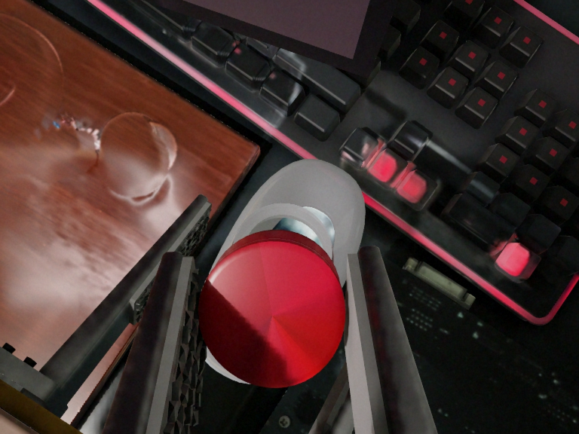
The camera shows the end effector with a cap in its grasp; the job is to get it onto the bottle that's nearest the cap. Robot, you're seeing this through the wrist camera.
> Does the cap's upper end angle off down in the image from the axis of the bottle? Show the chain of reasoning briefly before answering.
Lower end at (275, 296)
10 mm back along its center line: (273, 306)
If it were straight, that would be at (275, 295)
The difference has a component of 11.3 px down in the image
At about 4.81 px/mm, that's 11.3 / 4.81 = 2.3 mm
Its upper end leans asin(2.3 / 10) = 13° that way, so its lower end points up in the image
=> Yes
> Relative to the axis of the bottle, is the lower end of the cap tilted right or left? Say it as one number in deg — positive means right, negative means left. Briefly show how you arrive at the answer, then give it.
Lower end at (275, 296)
10 mm back along its center line: (273, 306)
If it were straight, that would be at (275, 295)
The difference has a component of 1.1 px left
At about 4.77 px/mm, that's 1.1 / 4.77 = 0.2 mm
Its upper end leans asin(0.2 / 10) = 1° that way, so its lower end points right
=> 1
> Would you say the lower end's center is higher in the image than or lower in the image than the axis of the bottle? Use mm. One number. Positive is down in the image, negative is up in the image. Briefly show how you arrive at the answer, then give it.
Lower end at (275, 296), bottle at (282, 252)
Gap along the axis ≈ 12.2 mm
Pushed straight on, it lands at (275, 297)
Its miss has a component of 45.1 px down in the image
Scale that way ≈ 4.04 px/mm
Offset = 45.1 / 4.04 = 11.2 mm
=> 11.2
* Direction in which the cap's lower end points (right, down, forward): [0.01, -0.08, 1.00]
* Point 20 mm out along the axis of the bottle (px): (282, 243)
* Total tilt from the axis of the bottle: 14°
